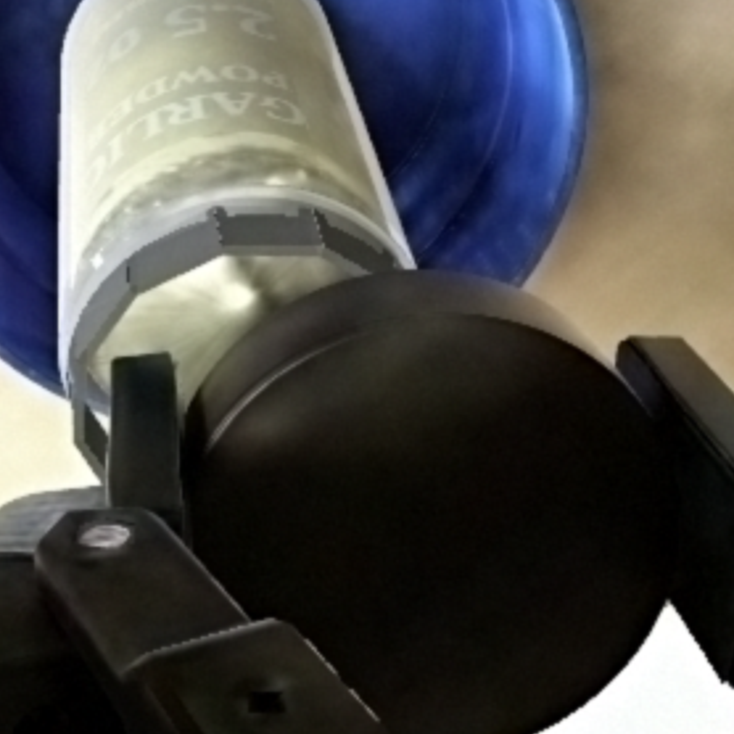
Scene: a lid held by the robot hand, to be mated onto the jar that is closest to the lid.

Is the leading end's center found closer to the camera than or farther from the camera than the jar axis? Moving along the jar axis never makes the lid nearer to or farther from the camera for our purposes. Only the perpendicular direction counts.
closer
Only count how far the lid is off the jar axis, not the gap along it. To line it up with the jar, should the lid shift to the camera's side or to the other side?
the other side
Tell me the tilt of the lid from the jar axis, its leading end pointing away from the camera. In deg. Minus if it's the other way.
10.9
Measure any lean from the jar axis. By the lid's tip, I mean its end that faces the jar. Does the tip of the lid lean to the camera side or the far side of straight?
It leans to the far side, by 10.9°.
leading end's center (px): [406, 490]
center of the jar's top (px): [256, 404]
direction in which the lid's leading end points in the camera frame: [-0.06, -0.33, 0.94]
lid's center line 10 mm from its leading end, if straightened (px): [426, 551]
